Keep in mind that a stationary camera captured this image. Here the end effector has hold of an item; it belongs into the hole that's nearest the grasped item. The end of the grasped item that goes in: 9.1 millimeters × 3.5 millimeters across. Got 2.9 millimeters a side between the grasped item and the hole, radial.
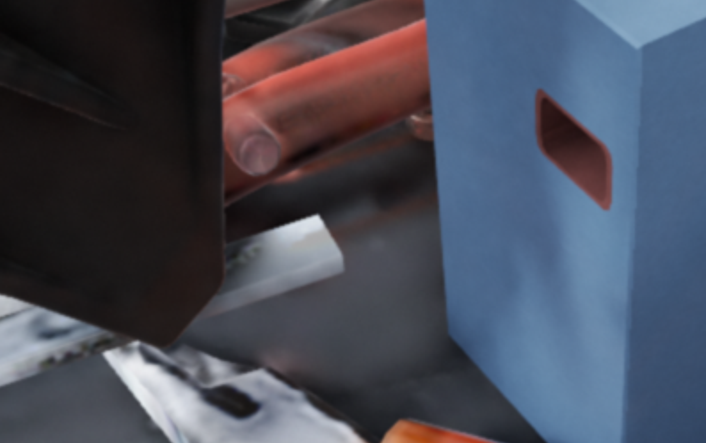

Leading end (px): (330, 243)
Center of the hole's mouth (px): (572, 149)
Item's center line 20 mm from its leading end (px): (184, 291)
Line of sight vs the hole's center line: 63.4 degrees
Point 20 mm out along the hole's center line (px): (443, 208)
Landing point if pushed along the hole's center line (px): (542, 147)

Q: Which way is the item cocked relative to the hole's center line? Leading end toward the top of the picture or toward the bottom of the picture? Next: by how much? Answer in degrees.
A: Down, 6.0 degrees

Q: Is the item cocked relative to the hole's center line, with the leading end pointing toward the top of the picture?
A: No

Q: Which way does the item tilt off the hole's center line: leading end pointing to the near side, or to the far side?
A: Near side

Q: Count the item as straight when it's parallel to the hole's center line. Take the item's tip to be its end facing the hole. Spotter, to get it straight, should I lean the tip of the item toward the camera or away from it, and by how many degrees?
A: Away from the camera, 4.6°

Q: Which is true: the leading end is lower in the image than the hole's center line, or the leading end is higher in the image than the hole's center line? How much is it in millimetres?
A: Higher, 2 mm

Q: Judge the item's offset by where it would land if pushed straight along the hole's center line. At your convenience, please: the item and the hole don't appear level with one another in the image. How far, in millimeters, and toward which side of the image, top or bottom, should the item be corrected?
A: Toward the bottom, 2 mm

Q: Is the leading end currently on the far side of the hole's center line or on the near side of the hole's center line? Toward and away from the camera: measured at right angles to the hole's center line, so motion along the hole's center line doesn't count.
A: Far side

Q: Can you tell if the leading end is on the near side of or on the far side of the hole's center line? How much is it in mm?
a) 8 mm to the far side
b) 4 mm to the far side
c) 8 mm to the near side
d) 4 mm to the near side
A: a
